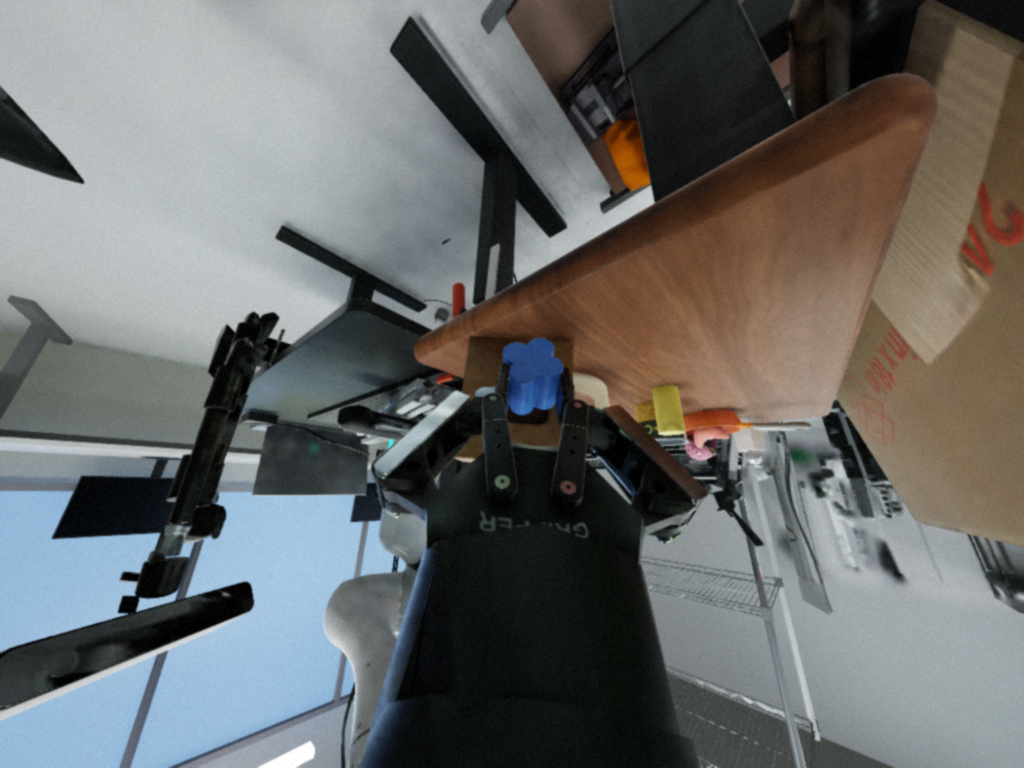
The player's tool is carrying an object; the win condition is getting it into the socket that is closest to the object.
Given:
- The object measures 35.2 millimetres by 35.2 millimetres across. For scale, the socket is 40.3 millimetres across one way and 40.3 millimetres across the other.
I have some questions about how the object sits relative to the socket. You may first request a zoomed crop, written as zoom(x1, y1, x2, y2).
zoom(480, 320, 600, 440)
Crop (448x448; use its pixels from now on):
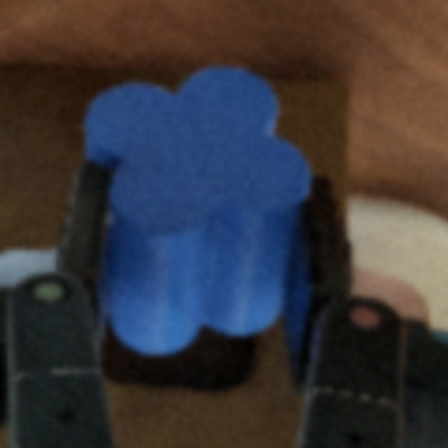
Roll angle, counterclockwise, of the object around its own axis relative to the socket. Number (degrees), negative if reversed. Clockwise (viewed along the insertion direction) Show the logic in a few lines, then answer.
Across its leading end, its midline runs from (100, 291) to (265, 254)
Matched to the socket, that would run from (98, 266) to (270, 279)
So it's rolled about 20° counterclockwise
Final answer: +20
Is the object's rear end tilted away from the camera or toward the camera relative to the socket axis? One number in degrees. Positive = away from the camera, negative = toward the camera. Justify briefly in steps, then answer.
Leading end at (184, 273)
30 mm back along its center line: (192, 179)
If it were straight, that would be at (189, 222)
The difference has a component of 45.2 px away from the camera
At about 5.18 px/mm, that's 45.2 / 5.18 = 8.7 mm
Its rear end leans asin(8.7 / 30) = 17° that way, so its leading end points toward the camera
Final answer: +17
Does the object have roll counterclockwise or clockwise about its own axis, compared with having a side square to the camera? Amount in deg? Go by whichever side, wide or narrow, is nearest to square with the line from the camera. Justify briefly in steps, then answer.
Across its leading end, its midline runs from (100, 291) to (265, 254)
Square to the camera, that would run from (98, 264) to (270, 281)
So it's rolled about 22° counterclockwise
Final answer: counterclockwise, 22°
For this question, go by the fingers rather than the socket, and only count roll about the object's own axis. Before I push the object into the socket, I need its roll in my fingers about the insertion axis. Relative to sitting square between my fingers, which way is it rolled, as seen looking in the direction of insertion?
Counterclockwise
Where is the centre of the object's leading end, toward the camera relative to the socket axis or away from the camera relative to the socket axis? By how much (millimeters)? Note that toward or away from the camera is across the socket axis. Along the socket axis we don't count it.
toward, 0.1 mm
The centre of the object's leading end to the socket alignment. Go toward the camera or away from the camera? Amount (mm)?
away, 0.1 mm
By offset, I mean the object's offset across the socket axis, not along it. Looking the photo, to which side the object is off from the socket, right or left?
Right
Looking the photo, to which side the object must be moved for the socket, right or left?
Left
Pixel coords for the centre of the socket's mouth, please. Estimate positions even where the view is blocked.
(173, 298)
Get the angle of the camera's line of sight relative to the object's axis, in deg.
35°
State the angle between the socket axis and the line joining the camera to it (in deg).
16°
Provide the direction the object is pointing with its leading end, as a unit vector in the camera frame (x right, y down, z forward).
[-0.01, 0.59, 0.81]
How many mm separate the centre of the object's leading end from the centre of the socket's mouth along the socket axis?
Unclear at this size: probably 2 to 28 mm. A closer look would settle it.
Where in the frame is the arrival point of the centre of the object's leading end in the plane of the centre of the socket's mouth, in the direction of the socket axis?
(181, 299)
